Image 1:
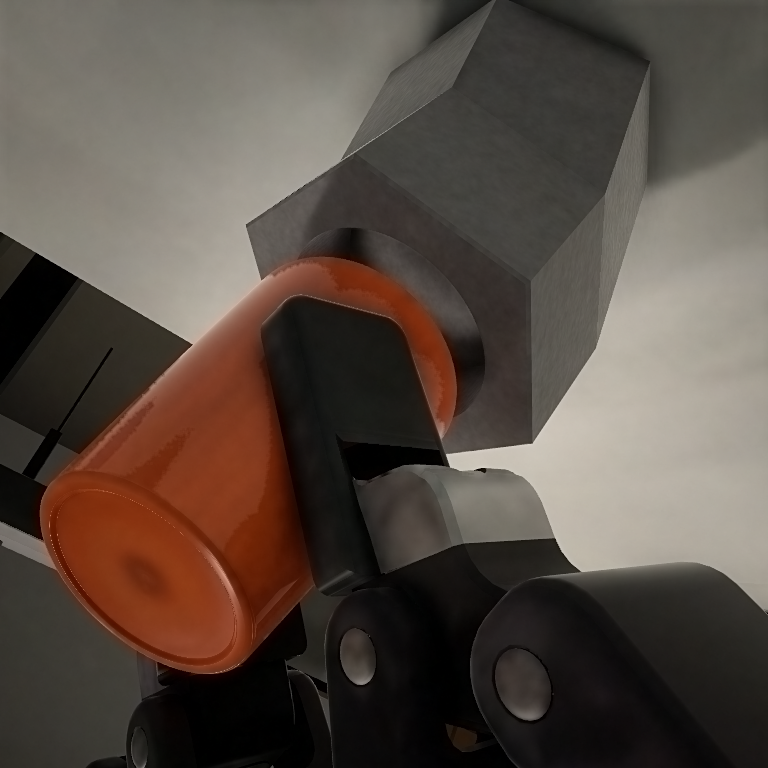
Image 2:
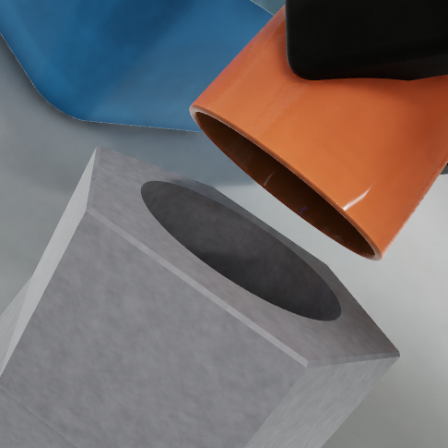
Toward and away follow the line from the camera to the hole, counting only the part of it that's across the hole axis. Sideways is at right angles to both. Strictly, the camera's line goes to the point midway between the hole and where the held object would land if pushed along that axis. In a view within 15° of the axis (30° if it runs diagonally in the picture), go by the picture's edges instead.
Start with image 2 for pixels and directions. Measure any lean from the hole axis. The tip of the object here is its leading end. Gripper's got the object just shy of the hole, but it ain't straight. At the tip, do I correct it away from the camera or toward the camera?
Away

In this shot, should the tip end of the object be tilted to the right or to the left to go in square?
It should be tilted to the right.

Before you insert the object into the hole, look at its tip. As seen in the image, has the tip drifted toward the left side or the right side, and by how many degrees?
The left side, 5 degrees

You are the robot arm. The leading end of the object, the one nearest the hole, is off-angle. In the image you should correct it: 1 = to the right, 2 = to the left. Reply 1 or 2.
1
